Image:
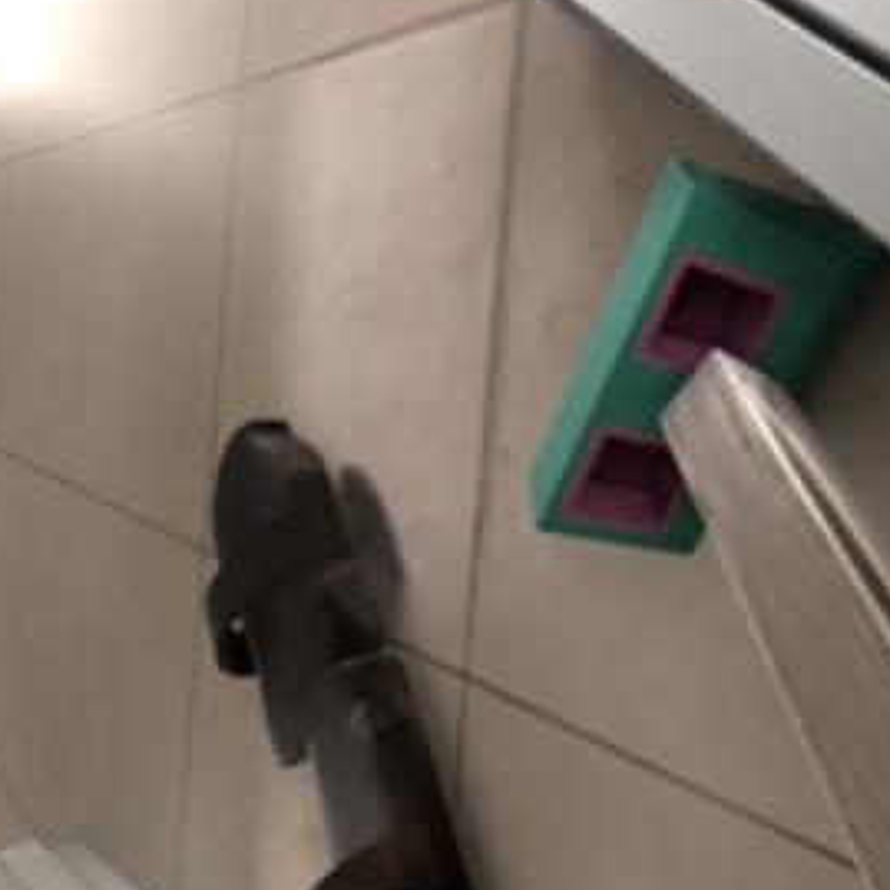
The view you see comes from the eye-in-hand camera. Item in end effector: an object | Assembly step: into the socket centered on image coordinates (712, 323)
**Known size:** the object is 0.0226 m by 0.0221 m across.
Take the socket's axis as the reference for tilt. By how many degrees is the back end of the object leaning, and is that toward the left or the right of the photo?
2°, toward the right.

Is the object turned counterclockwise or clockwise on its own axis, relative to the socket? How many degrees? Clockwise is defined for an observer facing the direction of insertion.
13° clockwise

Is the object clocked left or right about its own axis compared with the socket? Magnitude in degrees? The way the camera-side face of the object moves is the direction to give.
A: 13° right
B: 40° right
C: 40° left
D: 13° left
A

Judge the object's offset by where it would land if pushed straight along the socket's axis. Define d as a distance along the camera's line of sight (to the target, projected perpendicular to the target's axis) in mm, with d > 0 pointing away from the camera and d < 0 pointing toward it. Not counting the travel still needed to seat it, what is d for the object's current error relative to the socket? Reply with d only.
16

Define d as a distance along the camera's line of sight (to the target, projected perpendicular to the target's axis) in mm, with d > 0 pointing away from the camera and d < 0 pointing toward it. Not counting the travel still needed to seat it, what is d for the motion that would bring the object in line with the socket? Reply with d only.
-16

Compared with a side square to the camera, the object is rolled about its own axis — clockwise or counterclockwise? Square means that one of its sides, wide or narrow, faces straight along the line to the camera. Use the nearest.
Counterclockwise

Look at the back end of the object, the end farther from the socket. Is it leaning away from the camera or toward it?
Away

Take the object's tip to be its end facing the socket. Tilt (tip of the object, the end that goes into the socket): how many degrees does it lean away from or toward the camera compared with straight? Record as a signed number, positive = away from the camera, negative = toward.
-3°
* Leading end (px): (723, 403)
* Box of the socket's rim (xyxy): [645, 262, 778, 378]
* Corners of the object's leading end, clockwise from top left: (715, 347), (784, 388), (729, 455), (657, 419)
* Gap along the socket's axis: 8 mm
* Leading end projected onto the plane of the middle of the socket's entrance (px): (715, 387)
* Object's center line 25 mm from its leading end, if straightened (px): (751, 462)
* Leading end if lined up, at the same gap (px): (720, 338)
